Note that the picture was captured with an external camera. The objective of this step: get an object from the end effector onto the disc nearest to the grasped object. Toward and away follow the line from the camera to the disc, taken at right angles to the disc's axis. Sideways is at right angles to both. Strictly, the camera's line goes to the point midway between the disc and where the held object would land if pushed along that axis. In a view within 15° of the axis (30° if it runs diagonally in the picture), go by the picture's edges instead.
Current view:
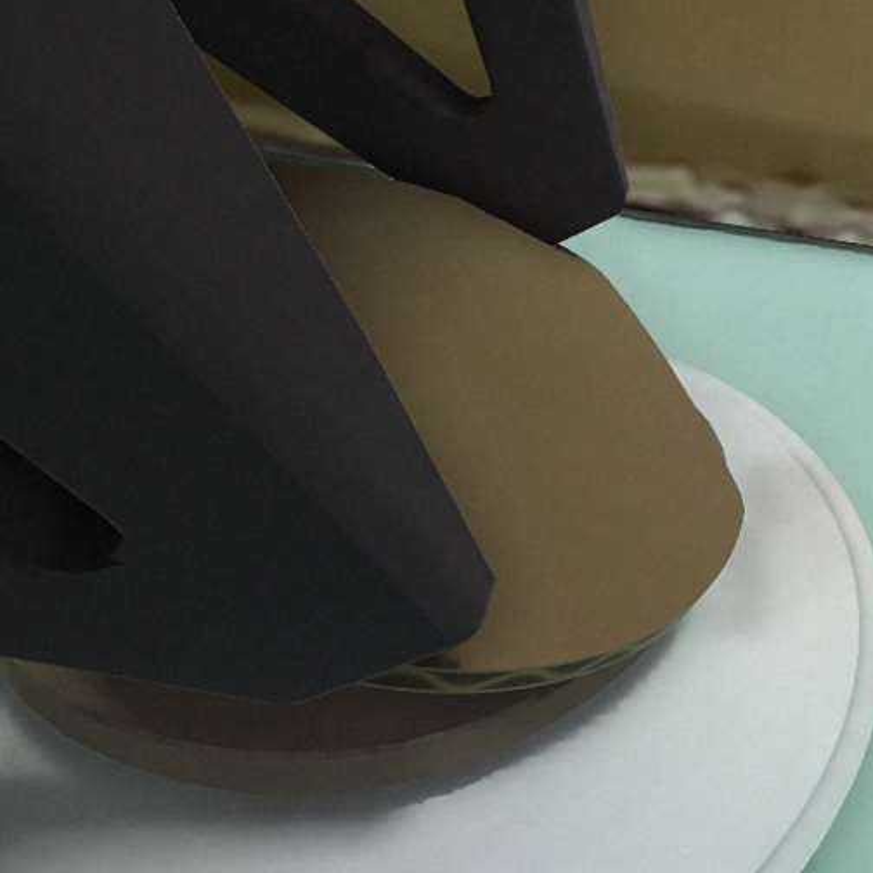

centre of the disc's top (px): (421, 470)
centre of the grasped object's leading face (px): (452, 399)
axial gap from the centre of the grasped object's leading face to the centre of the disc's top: 10.0 mm
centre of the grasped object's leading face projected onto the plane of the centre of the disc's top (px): (453, 487)

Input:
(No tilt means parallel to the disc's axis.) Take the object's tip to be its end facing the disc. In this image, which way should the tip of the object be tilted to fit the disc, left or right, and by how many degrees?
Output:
Right, 19 degrees

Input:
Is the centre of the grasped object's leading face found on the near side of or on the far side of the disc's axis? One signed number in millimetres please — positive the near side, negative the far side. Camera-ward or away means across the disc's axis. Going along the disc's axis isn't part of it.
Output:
+2.5

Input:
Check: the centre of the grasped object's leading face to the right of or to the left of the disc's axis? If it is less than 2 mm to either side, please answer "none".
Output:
right

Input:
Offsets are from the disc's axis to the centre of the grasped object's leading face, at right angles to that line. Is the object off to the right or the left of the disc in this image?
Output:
The right
